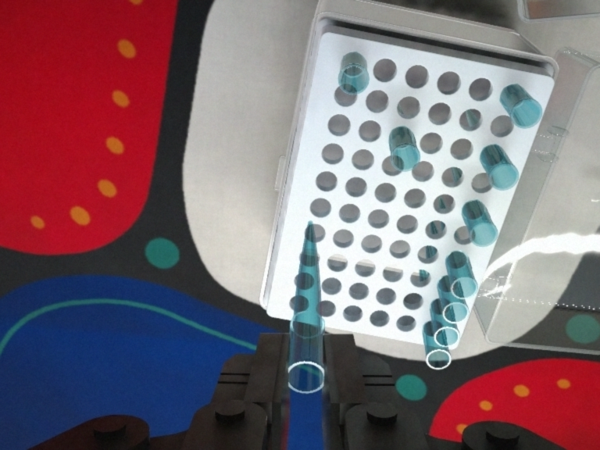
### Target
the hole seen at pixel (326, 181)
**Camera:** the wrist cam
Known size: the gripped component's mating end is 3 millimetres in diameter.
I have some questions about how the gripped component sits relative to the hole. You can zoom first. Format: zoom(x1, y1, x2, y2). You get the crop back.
zoom(240, 140, 370, 270)
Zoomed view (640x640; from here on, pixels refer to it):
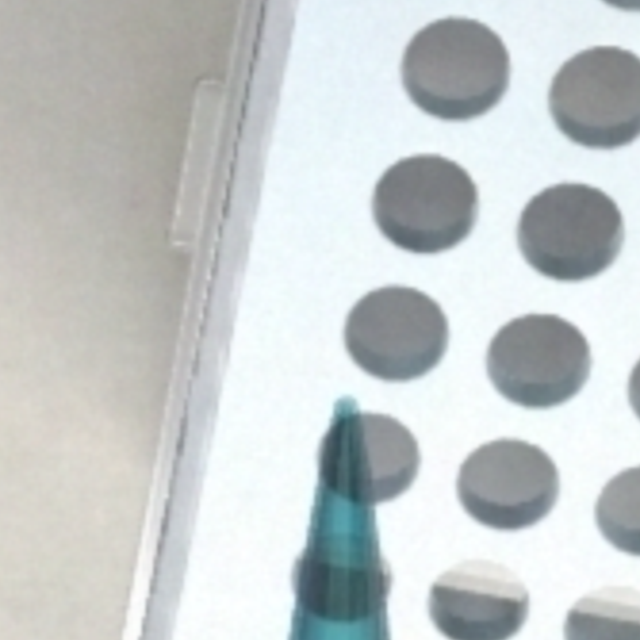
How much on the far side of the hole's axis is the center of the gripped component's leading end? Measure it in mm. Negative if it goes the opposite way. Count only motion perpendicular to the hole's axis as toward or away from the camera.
-0.1
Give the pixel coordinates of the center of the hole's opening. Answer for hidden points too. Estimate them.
[425, 204]
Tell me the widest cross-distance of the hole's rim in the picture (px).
106 px
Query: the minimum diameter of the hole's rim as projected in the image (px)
97 px
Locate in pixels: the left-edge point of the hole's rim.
[372, 200]
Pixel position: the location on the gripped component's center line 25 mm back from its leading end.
[340, 616]
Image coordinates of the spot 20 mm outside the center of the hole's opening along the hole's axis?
[420, 326]
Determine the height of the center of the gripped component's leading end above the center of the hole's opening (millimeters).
32.3 mm
